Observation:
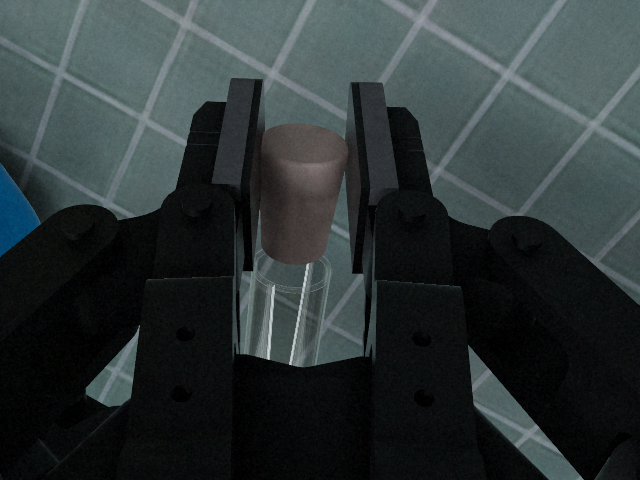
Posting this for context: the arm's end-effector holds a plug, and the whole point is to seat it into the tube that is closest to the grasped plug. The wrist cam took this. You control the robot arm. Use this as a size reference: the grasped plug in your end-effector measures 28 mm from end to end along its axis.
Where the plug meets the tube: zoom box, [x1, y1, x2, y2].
[120, 40, 390, 310]
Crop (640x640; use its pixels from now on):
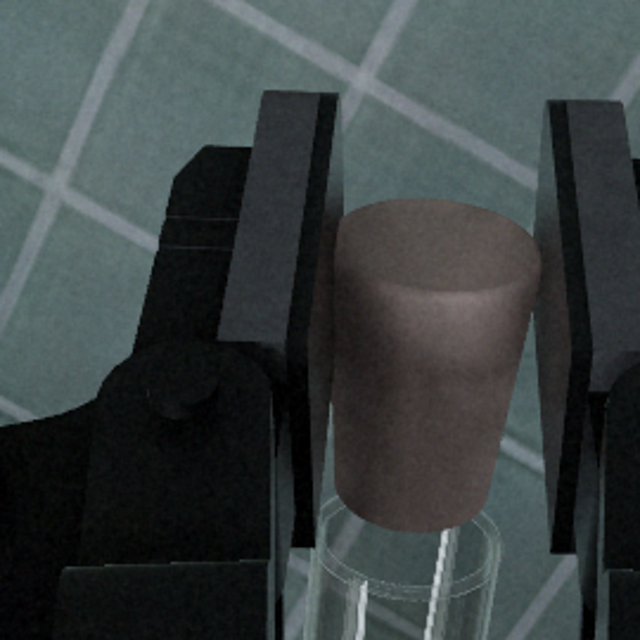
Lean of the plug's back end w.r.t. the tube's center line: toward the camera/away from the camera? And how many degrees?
3° toward
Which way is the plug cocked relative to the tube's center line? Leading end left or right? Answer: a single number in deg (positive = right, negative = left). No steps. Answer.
1
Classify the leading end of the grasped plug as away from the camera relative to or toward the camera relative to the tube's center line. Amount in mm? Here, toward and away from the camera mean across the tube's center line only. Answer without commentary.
2 mm away
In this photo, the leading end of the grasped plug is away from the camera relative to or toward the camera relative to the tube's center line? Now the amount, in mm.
2 mm away
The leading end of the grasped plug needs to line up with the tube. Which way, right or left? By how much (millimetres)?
0 mm
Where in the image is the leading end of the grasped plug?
x=411, y=489
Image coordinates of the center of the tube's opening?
x=407, y=534
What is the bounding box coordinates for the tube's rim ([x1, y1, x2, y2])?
[323, 489, 490, 584]
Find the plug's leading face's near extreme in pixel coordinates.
x=405, y=535
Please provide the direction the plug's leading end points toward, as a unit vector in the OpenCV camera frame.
[-0.11, 0.82, 0.57]
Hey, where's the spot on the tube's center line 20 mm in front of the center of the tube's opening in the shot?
x=429, y=359
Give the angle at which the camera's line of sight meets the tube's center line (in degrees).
56
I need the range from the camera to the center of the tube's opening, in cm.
16.9 cm
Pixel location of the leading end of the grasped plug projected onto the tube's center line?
x=412, y=499
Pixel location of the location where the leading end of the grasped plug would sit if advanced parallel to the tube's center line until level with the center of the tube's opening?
x=406, y=524
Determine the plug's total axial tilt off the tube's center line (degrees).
3
